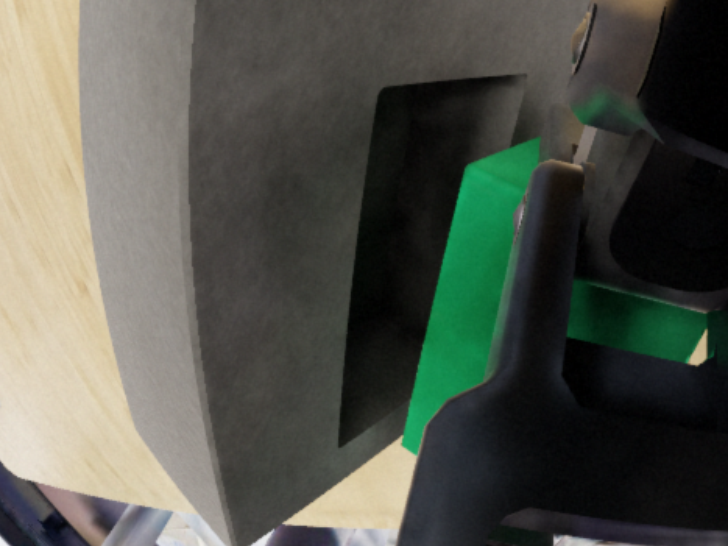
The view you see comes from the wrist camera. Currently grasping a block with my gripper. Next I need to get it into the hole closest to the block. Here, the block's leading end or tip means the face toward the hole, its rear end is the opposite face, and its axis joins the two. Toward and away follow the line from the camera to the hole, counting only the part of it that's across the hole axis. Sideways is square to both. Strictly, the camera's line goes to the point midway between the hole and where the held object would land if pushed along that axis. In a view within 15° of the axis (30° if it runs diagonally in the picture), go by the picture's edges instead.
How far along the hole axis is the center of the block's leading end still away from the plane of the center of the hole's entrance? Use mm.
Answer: 4 mm
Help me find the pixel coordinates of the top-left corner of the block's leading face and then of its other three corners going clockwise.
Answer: (464,164), (552,130), (477,374), (399,447)
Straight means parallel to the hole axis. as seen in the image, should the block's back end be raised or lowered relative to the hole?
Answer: it should be lowered.
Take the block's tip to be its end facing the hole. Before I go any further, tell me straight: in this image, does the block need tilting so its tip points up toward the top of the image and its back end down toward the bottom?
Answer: Yes
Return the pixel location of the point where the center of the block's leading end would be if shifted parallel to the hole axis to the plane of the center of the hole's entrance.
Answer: (455,288)
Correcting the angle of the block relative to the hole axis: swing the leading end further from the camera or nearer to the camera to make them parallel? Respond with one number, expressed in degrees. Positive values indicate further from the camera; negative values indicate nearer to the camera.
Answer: 4
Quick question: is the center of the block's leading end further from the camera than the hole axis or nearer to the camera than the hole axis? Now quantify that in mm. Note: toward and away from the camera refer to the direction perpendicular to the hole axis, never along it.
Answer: 14 mm further
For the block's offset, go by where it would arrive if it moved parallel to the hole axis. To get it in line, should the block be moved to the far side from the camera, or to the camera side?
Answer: To the camera side, 14 mm.
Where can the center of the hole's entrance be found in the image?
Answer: (426,271)
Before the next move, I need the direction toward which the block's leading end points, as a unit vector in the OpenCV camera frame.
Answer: [-0.84, -0.41, 0.36]
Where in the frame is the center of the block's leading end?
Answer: (472,298)
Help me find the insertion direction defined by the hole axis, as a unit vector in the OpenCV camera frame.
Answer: [-0.80, -0.42, 0.43]
